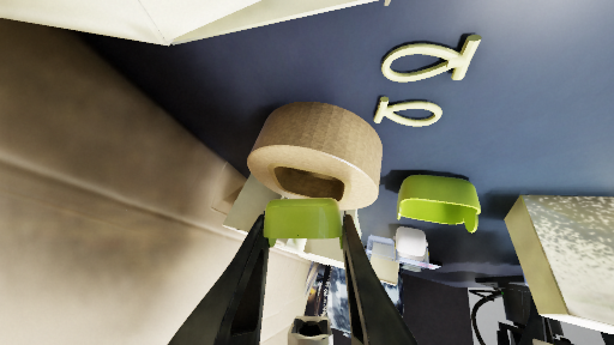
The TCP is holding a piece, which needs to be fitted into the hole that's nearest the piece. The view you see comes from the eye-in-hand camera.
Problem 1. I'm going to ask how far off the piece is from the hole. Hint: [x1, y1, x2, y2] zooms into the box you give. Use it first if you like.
[230, 140, 400, 310]
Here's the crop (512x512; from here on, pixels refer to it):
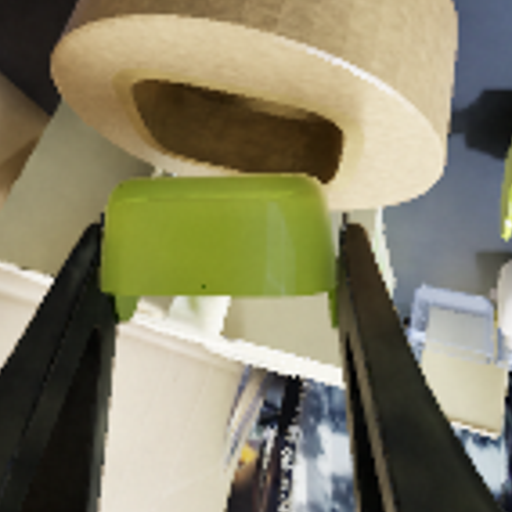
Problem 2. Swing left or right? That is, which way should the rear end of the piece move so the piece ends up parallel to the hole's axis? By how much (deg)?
left, 18°
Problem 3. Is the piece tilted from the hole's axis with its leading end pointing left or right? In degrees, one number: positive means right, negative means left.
-18
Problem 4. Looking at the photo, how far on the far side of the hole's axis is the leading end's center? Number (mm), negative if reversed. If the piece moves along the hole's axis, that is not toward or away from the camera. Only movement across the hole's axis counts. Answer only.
-2.9
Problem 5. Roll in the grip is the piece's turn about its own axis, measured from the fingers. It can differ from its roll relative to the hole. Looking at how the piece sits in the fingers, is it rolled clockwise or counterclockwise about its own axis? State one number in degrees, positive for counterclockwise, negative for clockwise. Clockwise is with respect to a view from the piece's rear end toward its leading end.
+7
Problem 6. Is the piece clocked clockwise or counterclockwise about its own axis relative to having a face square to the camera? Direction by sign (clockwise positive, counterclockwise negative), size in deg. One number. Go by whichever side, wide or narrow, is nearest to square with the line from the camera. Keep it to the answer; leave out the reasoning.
-13
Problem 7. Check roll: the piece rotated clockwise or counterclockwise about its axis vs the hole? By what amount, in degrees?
counterclockwise, 6°
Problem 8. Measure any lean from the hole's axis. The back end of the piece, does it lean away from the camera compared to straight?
Yes
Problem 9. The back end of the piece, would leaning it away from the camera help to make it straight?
No
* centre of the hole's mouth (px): [237, 138]
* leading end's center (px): [223, 175]
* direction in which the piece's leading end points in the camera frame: [-0.02, -0.98, 0.17]
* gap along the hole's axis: 10.5 mm
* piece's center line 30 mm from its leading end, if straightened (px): [181, 318]
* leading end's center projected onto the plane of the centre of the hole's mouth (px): [235, 132]
